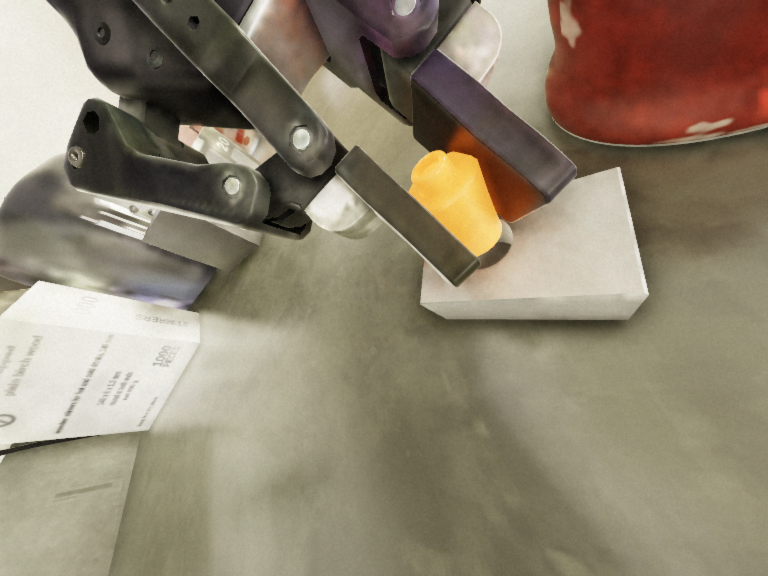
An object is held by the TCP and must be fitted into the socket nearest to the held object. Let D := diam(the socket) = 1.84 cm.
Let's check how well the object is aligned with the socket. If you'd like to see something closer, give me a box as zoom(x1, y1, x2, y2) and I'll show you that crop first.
zoom(390, 160, 550, 320)
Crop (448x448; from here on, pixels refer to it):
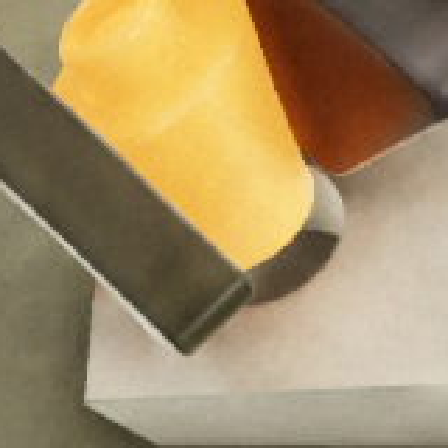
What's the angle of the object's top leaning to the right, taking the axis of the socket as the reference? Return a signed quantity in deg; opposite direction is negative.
-1
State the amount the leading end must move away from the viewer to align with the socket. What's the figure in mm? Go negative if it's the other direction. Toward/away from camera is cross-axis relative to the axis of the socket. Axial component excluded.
-0.2
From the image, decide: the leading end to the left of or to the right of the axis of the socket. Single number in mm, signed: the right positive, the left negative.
-0.2
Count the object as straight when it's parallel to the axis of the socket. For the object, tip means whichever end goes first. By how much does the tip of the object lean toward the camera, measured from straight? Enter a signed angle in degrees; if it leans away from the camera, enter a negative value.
6°
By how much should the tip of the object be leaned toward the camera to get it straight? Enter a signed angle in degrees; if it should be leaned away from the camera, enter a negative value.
-6°
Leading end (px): (235, 211)
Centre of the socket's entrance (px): (251, 232)
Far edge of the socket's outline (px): (217, 179)
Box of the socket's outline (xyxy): [173, 160, 343, 307]
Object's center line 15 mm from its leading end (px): (175, 123)
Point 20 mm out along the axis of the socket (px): (186, 129)
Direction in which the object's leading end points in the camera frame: [0.64, 0.39, 0.66]
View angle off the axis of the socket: 34 degrees
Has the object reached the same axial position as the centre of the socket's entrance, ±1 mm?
No
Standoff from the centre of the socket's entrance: 4.8 mm
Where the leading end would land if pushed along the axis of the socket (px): (248, 232)
